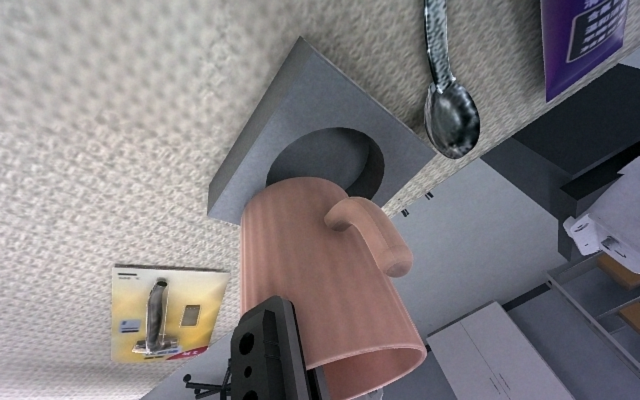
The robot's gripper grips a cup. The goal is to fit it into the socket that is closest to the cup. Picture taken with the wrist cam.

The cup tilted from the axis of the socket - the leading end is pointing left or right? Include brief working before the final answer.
Leading end at (298, 219)
50 mm back along its center line: (314, 285)
If it were straight, that would be at (316, 284)
The difference has a component of 2.4 px left
At about 1.85 px/mm, that's 2.4 / 1.85 = 1.3 mm
Its tail end leans asin(1.3 / 50) = 1° that way, so its leading end points right
=> Right
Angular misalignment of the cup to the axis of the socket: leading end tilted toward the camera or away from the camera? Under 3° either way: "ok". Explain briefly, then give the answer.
If it were straight, the cup would be seen about 47° from end-on
It's seen about 48° from end-on
Its tail end leans 48 - 47 = 1° away from the camera, so its leading end points toward the camera
=> ok
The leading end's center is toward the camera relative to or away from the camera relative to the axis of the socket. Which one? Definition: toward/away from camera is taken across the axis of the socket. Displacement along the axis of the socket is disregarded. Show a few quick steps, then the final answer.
Leading end at (298, 219), socket at (327, 184)
Gap along the axis ≈ 1.1 mm
Pushed straight in, it lands at (297, 217)
Its miss has a component of 21.7 px away from the camera
Scale that way ≈ 1.09 px/mm
Offset = 21.7 / 1.09 = 19.9 mm
=> Away
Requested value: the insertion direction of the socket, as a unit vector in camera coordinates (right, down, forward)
[-0.26, -0.65, 0.71]
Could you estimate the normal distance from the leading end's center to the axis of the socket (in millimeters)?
32.5
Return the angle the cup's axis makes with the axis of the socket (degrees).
2
